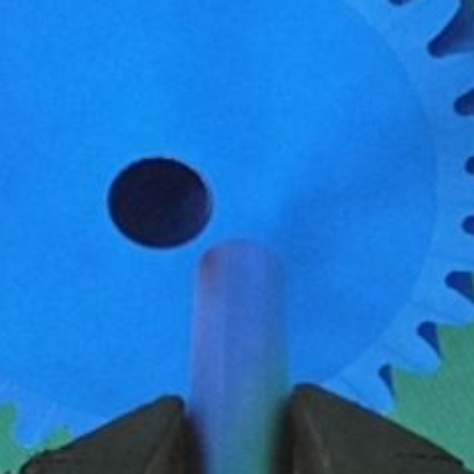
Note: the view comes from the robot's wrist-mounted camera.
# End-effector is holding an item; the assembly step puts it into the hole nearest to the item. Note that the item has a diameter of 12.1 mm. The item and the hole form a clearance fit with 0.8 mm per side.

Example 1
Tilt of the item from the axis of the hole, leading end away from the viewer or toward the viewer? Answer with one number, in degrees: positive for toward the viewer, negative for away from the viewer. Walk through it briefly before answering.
If it were straight, the item would be seen about 30° from end-on
It's seen about 32° from end-on
Its back end leans 32 - 30 = 2° away from the viewer, so its leading end points toward the viewer
Answer: 2
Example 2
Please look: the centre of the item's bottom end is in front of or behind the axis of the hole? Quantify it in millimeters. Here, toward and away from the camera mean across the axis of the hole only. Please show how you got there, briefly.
Leading end at [240, 275], hole at [160, 203]
Gap along the axis ≈ 13.0 mm
Pushed straight in, it lands at [241, 229]
Its miss has a component of 19.4 px away from the viewer
Scale that way ≈ 6.28 px/mm
Offset = 19.4 / 6.28 = 3.1 mm
Answer: Behind, 3.1 mm
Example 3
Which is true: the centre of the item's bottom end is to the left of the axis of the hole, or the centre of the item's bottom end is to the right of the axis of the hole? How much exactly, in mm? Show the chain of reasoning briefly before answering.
Leading end at [240, 275], hole at [160, 203]
Gap along the axis ≈ 13.0 mm
Pushed straight in, it lands at [241, 229]
Its miss has a component of 83.2 px to the right
Scale that way ≈ 7.12 px/mm
Offset = 83.2 / 7.12 = 11.7 mm
Answer: Right, 11.7 mm
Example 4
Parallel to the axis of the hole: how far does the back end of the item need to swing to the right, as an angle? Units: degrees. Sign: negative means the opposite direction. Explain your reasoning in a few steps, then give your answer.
Leading end at [240, 275]
30 mm back along its center line: [238, 412]
If it were straight, that would be at [237, 407]
The difference has a component of 1.5 px to the right
At about 8.69 px/mm, that's 1.5 / 8.69 = 0.2 mm
Its back end leans asin(0.2 / 30) = 0° that way
Answer: 0
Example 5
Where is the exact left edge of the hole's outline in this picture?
[110, 200]
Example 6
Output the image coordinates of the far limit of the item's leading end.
[237, 313]
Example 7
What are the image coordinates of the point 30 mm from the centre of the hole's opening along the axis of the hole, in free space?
[145, 317]
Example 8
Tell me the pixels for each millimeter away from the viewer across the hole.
6.3
